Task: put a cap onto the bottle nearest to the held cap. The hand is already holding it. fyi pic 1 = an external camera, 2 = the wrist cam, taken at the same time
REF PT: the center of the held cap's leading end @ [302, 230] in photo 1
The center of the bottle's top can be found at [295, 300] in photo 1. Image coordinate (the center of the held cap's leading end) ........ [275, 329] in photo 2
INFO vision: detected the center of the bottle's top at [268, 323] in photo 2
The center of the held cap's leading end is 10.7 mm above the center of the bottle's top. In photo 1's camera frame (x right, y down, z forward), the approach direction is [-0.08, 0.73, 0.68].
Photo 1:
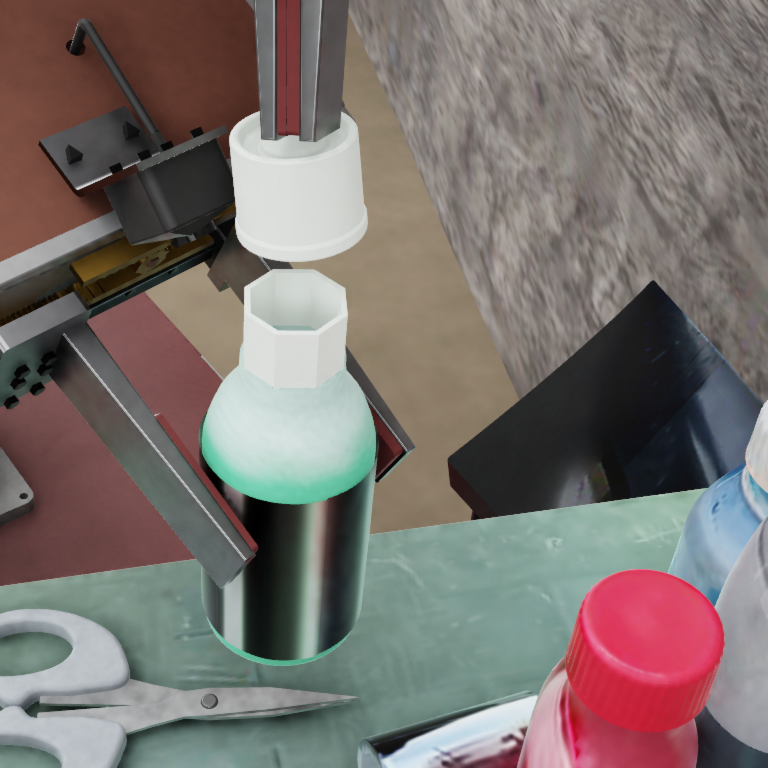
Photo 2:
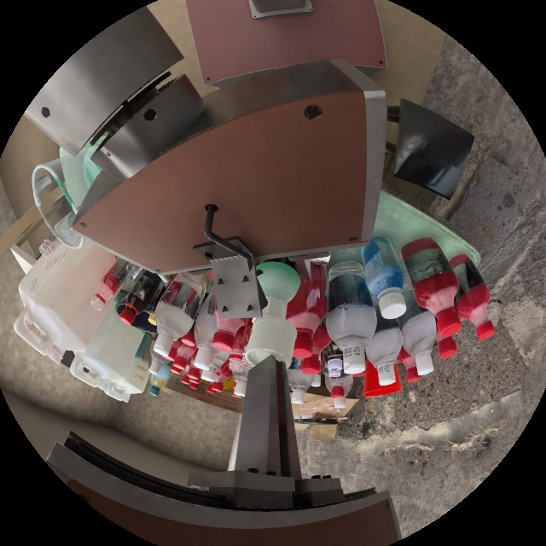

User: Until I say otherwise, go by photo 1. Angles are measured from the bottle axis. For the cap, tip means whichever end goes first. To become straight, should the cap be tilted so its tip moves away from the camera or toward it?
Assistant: It should be tilted so its tip moves away from the camera.
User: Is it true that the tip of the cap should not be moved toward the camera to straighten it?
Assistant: Yes
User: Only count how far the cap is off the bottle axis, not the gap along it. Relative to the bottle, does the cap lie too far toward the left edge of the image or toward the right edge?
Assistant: It lies too far toward the right edge.
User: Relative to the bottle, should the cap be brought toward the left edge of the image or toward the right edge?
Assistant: It should be brought toward the left edge.
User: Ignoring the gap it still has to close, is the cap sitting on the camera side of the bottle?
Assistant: No
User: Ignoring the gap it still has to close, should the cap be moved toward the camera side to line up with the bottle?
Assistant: Yes
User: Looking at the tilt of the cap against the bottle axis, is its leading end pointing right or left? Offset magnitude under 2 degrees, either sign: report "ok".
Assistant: Right
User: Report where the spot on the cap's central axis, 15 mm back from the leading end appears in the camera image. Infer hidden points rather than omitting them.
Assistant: [297, 174]
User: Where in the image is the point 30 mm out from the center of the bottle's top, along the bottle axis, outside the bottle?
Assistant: [299, 196]
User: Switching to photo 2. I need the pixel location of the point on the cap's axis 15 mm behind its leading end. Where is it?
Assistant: [270, 347]
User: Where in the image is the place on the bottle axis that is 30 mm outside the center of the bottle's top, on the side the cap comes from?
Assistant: [261, 359]
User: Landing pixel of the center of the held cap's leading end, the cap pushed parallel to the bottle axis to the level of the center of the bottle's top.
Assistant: [276, 316]
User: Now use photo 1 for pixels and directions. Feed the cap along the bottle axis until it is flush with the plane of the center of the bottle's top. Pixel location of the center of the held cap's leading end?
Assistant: [300, 266]
